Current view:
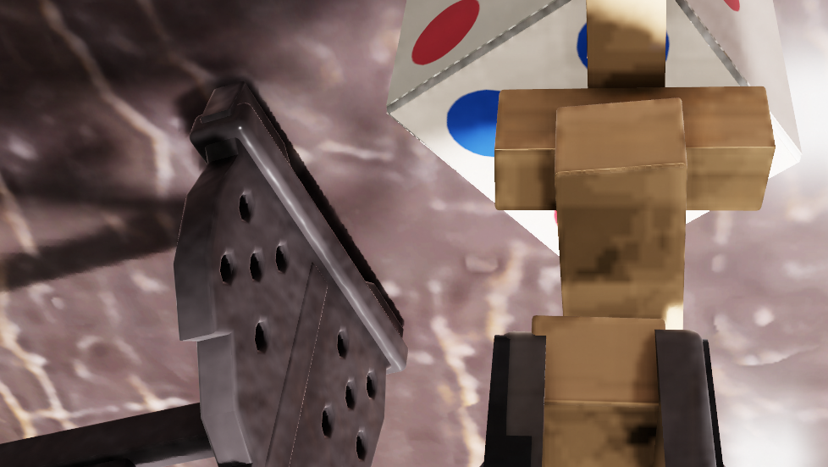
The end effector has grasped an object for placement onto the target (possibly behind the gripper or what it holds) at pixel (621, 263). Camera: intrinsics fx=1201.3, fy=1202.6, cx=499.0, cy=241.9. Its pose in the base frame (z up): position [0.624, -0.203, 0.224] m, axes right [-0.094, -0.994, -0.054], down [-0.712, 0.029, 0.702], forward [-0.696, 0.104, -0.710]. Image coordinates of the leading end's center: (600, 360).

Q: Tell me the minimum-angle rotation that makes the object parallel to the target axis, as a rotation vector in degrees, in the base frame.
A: [0, 0, 0]
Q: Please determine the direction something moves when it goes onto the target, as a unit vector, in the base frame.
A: [0.00, 0.00, -1.00]
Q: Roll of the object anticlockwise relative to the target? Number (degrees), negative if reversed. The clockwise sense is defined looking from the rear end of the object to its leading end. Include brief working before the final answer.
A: Across its leading end, its midline runs from (536, 362) to (664, 359)
Matched to the target, that would run from (536, 362) to (664, 359)
So it's rolled about 0°
Answer: 0
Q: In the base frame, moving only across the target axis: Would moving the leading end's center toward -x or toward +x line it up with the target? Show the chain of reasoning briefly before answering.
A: Move to the right ≈ 3.2 mm, along [-0.02, -1.00, 0.00]
Move away from the viewer ≈ -5.3 mm, along [-1.00, 0.02, 0.00]
x: 3.2 × -0.02 + -5.3 × -1.0 = 5.2 mm
Answer: +x
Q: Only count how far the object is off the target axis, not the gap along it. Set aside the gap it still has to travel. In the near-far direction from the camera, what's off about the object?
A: It's too far from the camera.
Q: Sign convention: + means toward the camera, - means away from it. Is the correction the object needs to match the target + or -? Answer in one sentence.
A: The correction is +.
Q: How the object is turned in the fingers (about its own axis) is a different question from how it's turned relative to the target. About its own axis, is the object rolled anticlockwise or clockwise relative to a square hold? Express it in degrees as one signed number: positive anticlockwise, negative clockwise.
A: 3
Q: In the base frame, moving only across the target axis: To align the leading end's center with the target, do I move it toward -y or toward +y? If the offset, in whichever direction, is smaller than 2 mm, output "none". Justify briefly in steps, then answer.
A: Move to the right ≈ 3.2 mm, along [-0.02, -1.00, 0.00]
Move away from the viewer ≈ -5.3 mm, along [-1.00, 0.02, 0.00]
y: 3.2 × -1.0 + -5.3 × 0.02 = -3.3 mm
Answer: -y
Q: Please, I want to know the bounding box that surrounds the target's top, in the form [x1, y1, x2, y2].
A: [554, 165, 687, 346]
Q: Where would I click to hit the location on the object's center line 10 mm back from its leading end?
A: (601, 419)
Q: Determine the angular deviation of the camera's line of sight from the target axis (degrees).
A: 46°
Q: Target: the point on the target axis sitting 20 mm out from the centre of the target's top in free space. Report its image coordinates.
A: (624, 372)
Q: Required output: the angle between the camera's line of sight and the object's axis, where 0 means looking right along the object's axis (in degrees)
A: 50°
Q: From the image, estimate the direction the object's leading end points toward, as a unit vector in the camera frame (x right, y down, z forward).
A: [0.04, -0.71, 0.71]
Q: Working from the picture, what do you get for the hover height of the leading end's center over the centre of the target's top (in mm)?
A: 13.6 mm
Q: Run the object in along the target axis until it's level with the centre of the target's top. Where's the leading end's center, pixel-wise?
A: (599, 289)
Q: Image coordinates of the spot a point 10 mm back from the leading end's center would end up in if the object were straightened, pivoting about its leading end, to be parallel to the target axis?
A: (600, 419)
